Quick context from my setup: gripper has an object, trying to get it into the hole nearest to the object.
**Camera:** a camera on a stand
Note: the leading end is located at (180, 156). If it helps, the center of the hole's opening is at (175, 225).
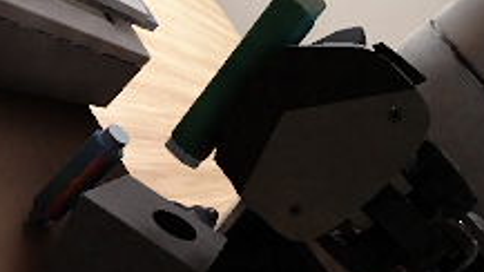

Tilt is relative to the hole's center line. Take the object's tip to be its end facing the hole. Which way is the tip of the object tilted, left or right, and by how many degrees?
Left, 8 degrees
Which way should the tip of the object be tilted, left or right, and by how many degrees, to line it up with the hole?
Right, 8 degrees
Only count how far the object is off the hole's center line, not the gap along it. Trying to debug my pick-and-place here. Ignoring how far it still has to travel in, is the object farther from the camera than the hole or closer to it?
Closer
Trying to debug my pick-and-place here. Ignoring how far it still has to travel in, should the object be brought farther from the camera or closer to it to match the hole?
Farther
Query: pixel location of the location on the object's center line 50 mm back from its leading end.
(273, 37)
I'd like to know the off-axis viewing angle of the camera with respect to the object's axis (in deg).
77°
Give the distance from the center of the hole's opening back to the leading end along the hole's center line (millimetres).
27 mm
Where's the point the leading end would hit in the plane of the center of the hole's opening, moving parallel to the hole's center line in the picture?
(146, 216)
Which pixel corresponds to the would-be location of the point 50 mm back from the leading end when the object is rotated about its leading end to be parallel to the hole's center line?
(256, 23)
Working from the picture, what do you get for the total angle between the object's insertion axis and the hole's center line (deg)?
8°
